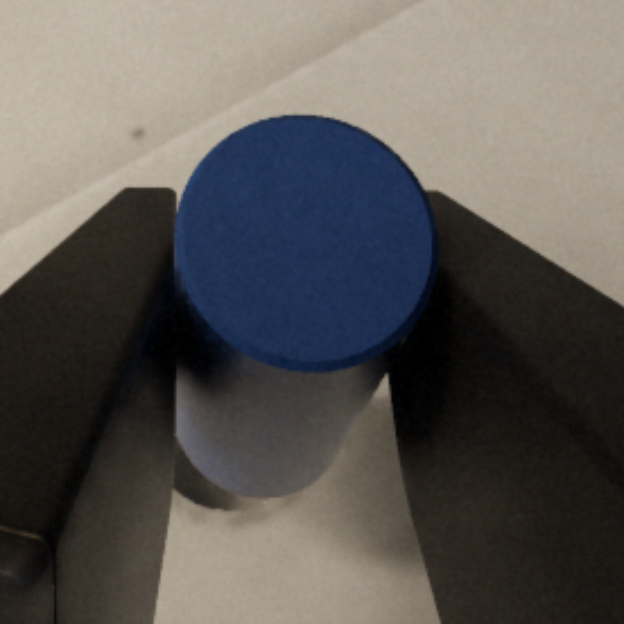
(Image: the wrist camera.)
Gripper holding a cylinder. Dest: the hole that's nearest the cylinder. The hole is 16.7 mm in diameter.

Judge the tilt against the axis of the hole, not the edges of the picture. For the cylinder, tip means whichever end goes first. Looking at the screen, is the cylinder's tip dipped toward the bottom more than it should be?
No
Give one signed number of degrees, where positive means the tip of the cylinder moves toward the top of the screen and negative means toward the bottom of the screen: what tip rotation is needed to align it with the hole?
-3
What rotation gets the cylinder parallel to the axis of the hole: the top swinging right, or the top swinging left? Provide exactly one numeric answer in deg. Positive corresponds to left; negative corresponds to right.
6
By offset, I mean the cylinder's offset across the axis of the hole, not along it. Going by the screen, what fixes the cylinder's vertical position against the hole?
Bring it higher
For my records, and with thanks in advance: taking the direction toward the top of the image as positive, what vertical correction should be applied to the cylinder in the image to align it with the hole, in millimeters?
+3.2 mm
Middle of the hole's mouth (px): [228, 422]
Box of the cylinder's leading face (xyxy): [170, 314, 348, 499]
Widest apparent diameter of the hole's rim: 169 px
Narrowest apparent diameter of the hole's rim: 161 px
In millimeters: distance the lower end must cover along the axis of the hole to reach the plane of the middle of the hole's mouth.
Unclear when looking along the axis: roughly 17 to 34 mm. A side view would help.
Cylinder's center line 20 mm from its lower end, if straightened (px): [248, 338]
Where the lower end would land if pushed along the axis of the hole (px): [268, 454]
